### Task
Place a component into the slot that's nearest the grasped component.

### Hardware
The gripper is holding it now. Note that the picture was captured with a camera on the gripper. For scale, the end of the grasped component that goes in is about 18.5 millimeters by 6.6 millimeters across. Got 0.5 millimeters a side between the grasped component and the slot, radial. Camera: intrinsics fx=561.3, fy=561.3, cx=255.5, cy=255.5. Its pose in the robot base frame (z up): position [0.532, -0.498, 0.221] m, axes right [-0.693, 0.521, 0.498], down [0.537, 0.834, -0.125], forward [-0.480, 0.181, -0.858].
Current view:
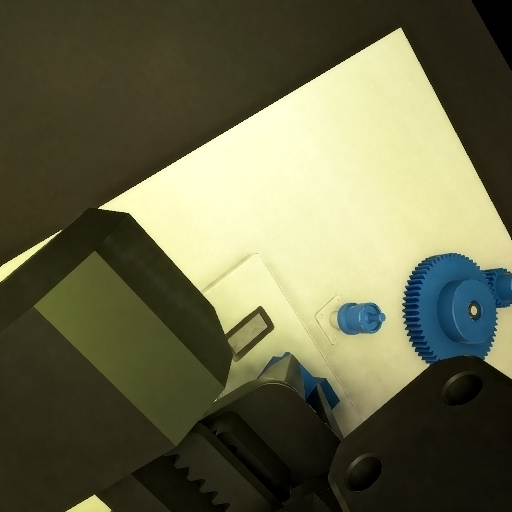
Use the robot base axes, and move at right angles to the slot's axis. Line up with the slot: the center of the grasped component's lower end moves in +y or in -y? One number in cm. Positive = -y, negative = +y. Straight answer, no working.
1.48
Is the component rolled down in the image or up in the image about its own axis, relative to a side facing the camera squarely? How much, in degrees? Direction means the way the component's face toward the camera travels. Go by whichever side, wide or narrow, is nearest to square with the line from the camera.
33 degrees up
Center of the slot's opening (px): (248, 333)
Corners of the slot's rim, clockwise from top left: (226, 340), (259, 312), (268, 326), (236, 354)
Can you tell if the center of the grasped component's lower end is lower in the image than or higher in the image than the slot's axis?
Lower
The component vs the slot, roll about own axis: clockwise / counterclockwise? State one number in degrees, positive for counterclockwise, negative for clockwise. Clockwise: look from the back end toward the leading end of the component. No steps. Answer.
12
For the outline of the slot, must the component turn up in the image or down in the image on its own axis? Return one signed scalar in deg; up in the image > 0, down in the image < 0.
12
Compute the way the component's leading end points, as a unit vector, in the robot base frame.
[0.00, 0.00, -1.00]
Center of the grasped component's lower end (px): (265, 379)
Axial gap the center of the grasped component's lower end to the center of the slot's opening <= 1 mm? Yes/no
No
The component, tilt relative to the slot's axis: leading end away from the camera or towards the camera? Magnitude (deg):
0 degrees
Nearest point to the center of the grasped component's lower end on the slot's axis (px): (264, 332)
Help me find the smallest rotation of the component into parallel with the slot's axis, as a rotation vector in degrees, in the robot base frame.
[0, 0, 0]
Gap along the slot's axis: 1.30 cm
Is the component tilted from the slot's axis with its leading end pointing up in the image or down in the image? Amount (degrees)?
0 degrees
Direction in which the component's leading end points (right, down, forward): [-0.50, 0.12, 0.86]
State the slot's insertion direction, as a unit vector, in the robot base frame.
[0.00, 0.00, -1.00]
